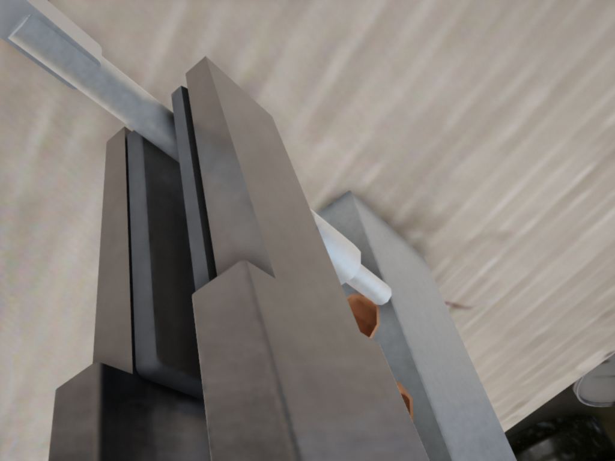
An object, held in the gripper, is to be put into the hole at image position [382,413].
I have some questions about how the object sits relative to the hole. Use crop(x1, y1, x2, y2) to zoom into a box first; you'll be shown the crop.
crop(210, 101, 570, 461)
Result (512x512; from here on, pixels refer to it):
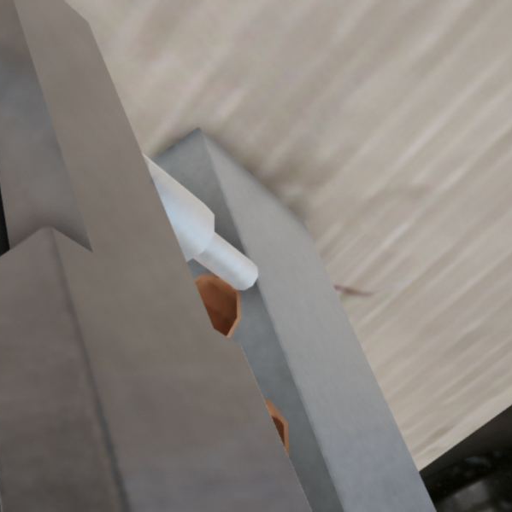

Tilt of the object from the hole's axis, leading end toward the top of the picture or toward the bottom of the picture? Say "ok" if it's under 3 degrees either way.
ok

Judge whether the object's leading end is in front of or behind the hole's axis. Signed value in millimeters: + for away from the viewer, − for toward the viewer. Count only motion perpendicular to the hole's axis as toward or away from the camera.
10

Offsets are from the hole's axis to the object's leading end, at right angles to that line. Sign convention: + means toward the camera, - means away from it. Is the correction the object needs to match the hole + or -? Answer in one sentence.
The correction is +.

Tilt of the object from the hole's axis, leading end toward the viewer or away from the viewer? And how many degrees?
0 degrees
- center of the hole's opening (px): (245, 445)
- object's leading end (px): (244, 275)
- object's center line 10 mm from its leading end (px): (207, 247)
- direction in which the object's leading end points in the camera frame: [0.59, 0.46, 0.66]
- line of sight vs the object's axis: 40 degrees
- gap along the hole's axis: 7 mm
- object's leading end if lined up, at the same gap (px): (220, 432)
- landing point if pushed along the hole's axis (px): (267, 292)
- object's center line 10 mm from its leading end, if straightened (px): (207, 248)
